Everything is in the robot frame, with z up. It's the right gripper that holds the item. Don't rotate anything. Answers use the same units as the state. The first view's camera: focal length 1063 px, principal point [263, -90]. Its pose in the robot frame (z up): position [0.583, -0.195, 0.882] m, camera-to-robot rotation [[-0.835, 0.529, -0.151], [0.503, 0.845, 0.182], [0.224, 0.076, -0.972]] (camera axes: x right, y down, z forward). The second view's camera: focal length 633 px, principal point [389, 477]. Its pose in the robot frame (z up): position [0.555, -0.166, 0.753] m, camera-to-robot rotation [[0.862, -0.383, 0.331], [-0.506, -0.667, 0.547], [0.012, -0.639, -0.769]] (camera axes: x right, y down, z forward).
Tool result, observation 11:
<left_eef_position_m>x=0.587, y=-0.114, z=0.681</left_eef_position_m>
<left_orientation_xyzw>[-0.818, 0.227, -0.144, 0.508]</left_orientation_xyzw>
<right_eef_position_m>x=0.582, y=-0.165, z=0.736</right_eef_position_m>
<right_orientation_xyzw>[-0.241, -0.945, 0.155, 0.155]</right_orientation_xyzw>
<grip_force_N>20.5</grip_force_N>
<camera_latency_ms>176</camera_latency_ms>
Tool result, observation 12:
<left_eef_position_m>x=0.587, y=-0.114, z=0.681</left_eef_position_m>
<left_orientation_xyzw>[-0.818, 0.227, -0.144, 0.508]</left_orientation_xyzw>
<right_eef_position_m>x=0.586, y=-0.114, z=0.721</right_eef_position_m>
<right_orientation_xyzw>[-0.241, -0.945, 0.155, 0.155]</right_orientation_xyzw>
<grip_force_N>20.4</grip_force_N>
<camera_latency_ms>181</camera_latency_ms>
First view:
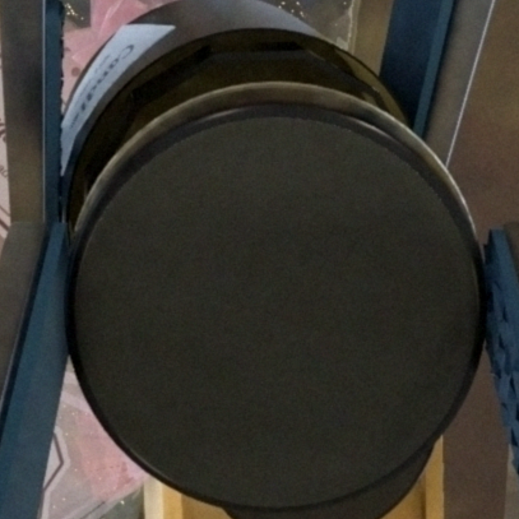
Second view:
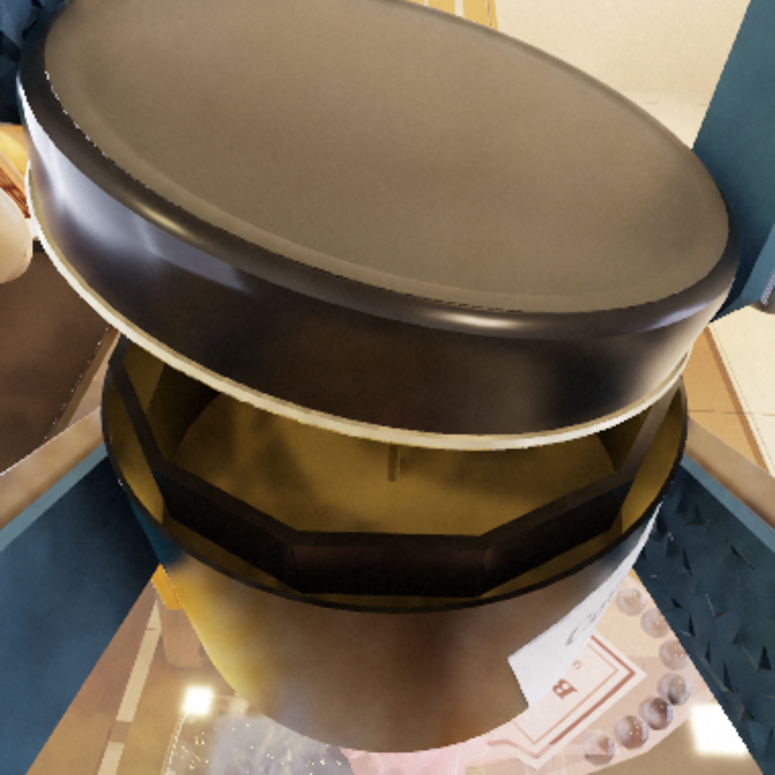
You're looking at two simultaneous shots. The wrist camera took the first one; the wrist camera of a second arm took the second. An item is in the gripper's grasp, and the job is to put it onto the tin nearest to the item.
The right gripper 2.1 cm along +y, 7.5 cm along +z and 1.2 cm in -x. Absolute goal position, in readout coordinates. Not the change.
x=0.574, y=-0.093, z=0.796

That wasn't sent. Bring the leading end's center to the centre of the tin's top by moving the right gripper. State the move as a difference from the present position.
x=-0.004, y=-0.007, z=-0.009
